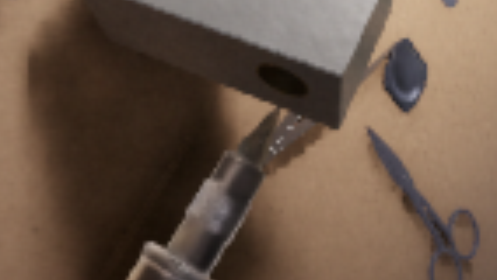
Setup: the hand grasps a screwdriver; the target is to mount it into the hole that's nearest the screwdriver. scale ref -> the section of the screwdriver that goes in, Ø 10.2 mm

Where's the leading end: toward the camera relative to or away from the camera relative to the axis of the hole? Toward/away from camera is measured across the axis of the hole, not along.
Away

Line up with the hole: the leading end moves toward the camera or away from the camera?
Toward

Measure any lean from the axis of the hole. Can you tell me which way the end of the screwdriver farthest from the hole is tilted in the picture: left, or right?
Left

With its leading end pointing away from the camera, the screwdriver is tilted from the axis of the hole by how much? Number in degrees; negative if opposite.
-6.8

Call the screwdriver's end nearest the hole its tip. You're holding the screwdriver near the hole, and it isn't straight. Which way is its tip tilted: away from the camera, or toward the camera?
toward

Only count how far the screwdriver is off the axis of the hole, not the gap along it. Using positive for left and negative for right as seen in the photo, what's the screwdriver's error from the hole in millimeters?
-2.2 mm

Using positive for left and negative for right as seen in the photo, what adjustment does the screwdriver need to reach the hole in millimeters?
+2.2 mm
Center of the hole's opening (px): (282, 80)
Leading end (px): (279, 108)
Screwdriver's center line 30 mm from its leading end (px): (207, 228)
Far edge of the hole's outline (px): (277, 90)
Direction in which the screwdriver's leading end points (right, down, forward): [0.52, -0.80, 0.30]
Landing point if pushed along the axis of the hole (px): (285, 96)
